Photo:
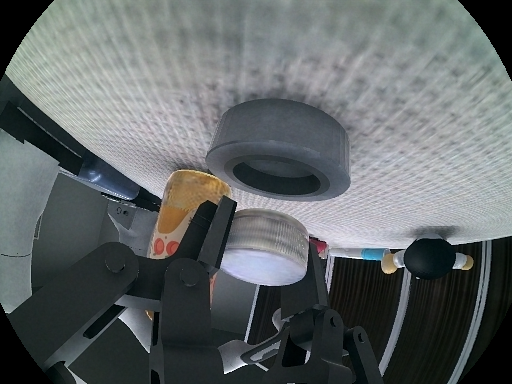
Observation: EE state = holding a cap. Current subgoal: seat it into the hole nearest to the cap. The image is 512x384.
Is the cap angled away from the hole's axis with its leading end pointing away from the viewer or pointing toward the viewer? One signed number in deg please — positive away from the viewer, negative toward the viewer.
29
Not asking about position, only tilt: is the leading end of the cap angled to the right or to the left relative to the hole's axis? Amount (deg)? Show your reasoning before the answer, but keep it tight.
Leading end at (265, 236)
10 mm back along its center line: (261, 255)
If it were straight, that would be at (261, 257)
The difference has a component of 0.1 px to the right
At about 2.24 px/mm, that's 0.1 / 2.24 = 0.0 mm
Its rear end leans asin(0.0 / 10) = 0° that way
So: 0°
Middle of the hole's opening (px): (276, 180)
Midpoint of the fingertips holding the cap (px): (261, 241)
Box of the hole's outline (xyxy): [232, 160, 320, 195]
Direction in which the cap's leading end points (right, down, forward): [0.19, -0.69, 0.69]
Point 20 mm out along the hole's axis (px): (268, 222)
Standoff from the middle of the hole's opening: 26.0 mm
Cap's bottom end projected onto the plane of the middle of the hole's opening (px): (275, 183)
